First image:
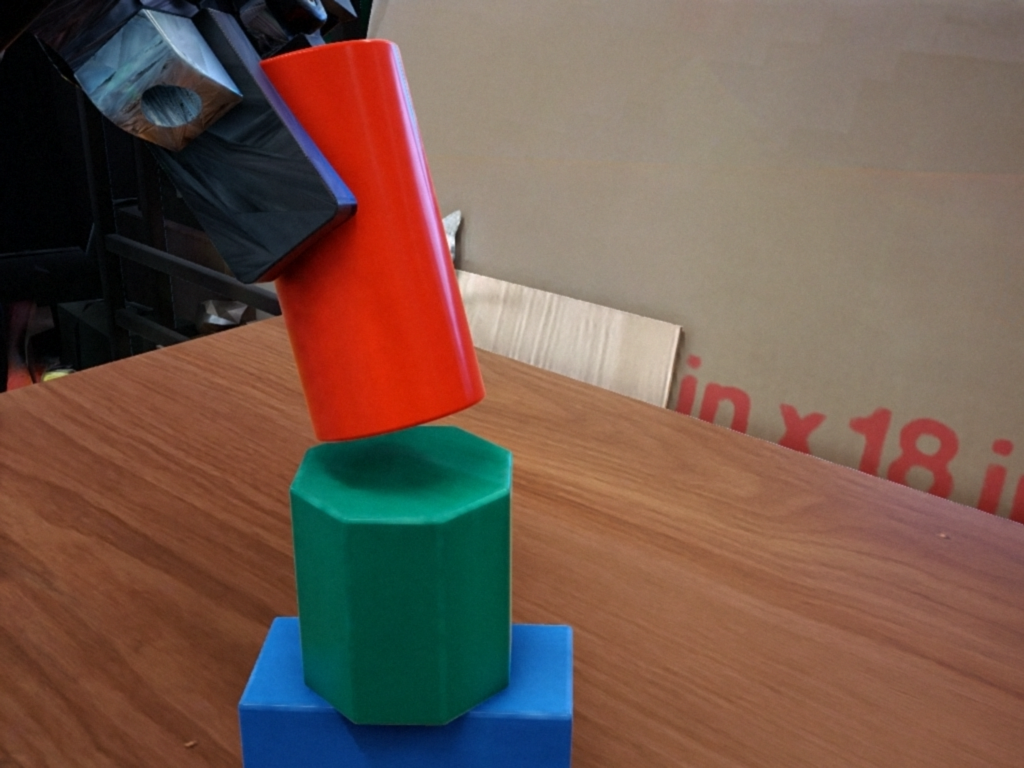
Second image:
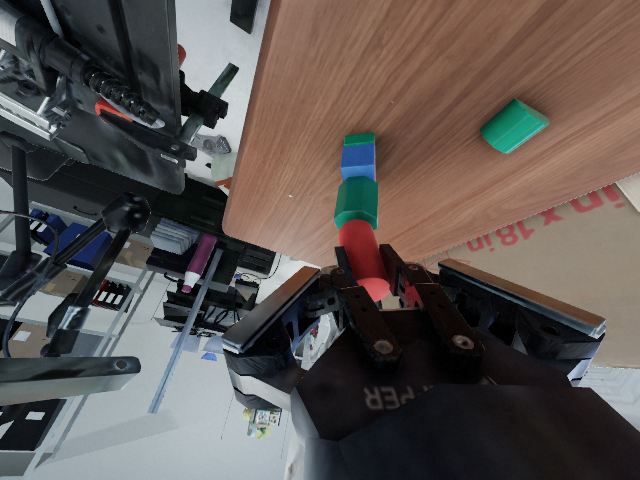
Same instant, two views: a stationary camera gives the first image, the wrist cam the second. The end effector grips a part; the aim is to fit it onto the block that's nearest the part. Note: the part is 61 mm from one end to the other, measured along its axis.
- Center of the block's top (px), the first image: (403, 467)
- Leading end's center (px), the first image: (402, 418)
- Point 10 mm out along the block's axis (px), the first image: (401, 413)
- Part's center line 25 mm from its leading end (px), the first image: (364, 276)
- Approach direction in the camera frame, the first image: [0.00, 0.93, 0.37]
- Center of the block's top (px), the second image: (355, 224)
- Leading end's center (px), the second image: (355, 232)
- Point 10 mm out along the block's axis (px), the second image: (354, 233)
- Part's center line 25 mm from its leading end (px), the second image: (359, 253)
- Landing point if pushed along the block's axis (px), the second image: (356, 224)
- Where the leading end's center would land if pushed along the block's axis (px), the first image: (403, 466)
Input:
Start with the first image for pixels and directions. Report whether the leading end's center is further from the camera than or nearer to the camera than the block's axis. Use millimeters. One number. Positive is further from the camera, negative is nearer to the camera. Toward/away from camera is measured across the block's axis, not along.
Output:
0.3
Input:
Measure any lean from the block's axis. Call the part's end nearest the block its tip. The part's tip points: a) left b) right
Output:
b
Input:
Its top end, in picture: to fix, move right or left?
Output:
right
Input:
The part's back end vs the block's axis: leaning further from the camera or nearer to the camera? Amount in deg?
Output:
15.7 degrees further
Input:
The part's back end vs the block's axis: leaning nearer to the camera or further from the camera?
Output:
Further
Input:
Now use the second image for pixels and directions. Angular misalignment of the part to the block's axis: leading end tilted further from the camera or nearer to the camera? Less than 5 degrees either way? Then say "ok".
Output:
Further
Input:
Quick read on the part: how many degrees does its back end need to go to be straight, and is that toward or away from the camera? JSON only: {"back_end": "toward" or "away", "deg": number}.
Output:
{"back_end": "away", "deg": 16.7}
